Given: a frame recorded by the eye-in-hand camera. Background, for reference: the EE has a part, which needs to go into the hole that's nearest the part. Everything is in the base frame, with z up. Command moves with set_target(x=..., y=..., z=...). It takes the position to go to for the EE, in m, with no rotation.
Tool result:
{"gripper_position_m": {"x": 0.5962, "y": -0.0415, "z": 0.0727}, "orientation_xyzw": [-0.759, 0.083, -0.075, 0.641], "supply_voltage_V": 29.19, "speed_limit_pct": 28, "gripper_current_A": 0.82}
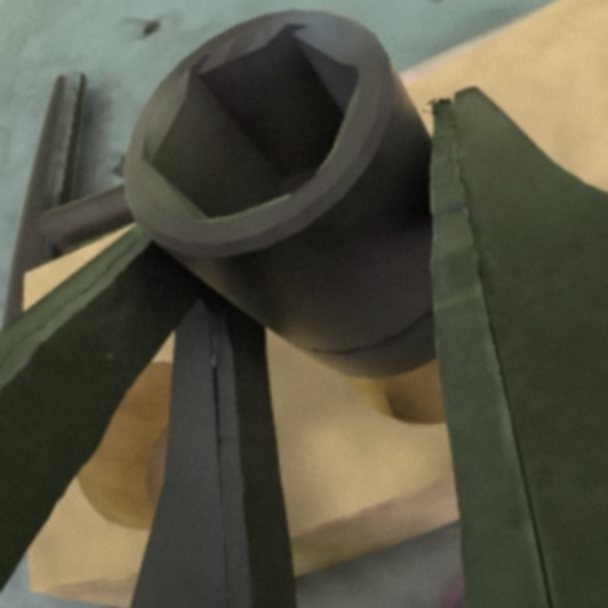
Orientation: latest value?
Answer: [-0.759, 0.083, -0.075, 0.641]
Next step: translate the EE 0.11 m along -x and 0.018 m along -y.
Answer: set_target(x=0.4862, y=-0.0595, z=0.0727)
